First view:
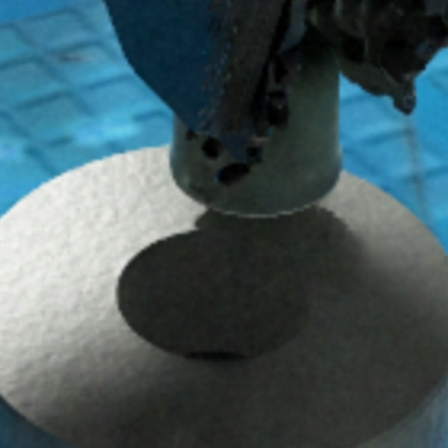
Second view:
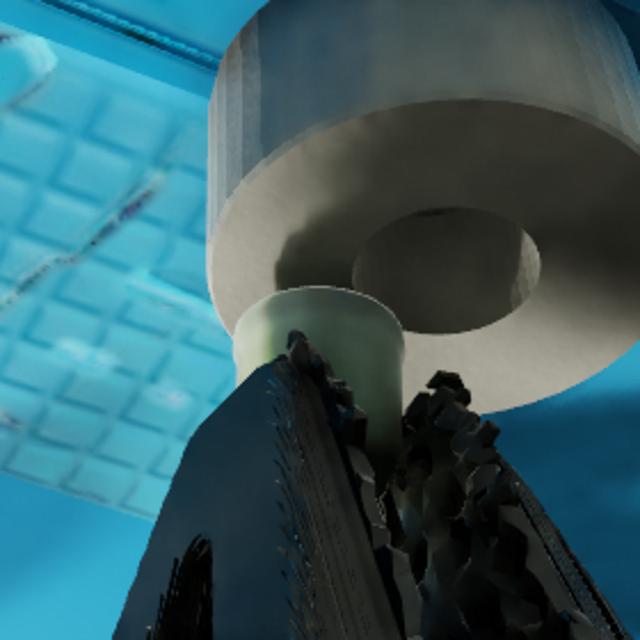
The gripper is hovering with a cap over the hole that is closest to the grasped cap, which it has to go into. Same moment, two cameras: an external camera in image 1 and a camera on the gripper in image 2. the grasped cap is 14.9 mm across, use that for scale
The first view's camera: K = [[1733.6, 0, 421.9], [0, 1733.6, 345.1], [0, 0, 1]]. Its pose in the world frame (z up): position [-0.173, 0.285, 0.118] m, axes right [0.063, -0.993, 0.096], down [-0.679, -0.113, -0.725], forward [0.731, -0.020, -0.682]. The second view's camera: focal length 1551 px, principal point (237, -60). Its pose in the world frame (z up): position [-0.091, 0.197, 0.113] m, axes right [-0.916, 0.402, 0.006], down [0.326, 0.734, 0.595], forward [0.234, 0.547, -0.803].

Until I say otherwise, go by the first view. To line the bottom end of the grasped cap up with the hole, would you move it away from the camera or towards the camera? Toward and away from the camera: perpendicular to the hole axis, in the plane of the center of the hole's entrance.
towards

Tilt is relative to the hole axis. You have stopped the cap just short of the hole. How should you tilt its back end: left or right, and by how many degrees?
Right, 2°

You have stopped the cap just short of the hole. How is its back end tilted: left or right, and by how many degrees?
Left, 2°

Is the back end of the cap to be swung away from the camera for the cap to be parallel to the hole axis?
no
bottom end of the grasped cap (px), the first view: (256, 166)
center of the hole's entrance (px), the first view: (216, 292)
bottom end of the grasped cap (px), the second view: (318, 339)
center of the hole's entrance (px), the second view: (445, 273)
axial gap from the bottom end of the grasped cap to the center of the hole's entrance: 4.6 mm
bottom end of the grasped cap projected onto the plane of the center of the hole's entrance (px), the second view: (316, 298)
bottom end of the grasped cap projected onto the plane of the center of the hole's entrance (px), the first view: (254, 208)
